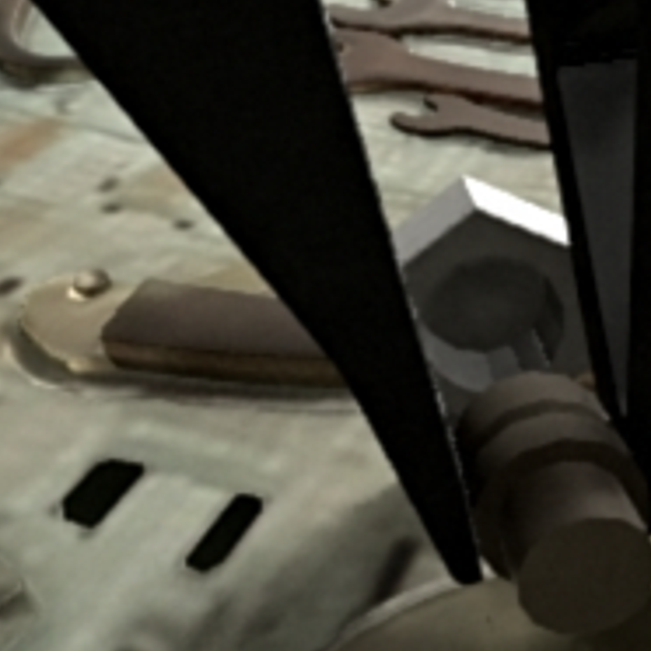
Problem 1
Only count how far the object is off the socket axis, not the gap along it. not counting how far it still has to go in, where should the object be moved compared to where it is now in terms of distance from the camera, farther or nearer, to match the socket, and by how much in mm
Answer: nearer, 4.2 mm
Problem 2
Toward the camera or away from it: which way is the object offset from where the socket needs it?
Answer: Away
